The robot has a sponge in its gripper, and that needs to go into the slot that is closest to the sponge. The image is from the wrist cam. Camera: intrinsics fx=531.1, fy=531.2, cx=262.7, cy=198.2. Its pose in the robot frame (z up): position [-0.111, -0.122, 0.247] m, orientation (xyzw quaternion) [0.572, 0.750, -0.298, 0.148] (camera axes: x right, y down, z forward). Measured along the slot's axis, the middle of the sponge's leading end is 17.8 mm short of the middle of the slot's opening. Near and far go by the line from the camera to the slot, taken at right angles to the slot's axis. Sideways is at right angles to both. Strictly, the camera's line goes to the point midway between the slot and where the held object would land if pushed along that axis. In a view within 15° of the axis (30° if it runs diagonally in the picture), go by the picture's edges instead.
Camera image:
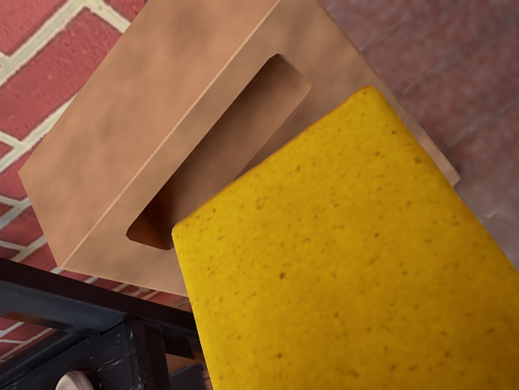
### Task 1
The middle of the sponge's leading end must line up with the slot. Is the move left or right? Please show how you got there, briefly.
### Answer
Leading end at (279,171), slot at (219,160)
Gap along the axis ≈ 17.8 mm
Pushed straight in, it lands at (248,138)
Its miss has a component of 36.2 px right
Scale that way ≈ 3.2 px/mm
Offset = 36.2 / 3.2 = 11.3 mm
Final answer: left
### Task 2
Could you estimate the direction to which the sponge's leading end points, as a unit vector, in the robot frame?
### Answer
[-0.66, -0.75, -0.11]
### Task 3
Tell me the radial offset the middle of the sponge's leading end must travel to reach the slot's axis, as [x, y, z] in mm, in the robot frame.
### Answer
[9.3, -5.3, 3.9]
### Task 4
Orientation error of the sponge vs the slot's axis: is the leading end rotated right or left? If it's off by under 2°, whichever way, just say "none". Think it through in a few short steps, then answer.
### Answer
Leading end at (279,171)
50 mm back along its center line: (350,317)
If it were straight, that would be at (392,293)
The difference has a component of 47.3 px left
At about 4.23 px/mm, that's 47.3 / 4.23 = 11.2 mm
Its rear end leans asin(11.2 / 50) = 13° that way, so its leading end points right
Final answer: right
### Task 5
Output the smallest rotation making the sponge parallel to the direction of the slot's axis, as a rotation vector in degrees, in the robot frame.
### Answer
[-5, 3, 12]
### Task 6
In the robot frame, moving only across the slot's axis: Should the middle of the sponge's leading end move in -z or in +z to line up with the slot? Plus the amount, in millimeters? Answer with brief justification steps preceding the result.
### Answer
Move right ≈ -11.3 mm, along [-0.85, 0.48, -0.22]
Move away from the camera ≈ -1.4 mm, along [0.19, -0.11, -0.97]
z: -11.3 × -0.22 + -1.4 × -0.97 = 3.8 mm
Final answer: +z, 3.8 mm
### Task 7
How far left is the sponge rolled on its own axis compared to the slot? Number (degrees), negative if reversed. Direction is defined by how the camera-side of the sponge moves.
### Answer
-5
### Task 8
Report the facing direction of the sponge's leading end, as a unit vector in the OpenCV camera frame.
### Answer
[-0.32, -0.72, 0.62]
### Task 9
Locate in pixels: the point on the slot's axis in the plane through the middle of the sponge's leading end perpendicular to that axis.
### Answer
(248,194)
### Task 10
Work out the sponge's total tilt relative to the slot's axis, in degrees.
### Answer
13°
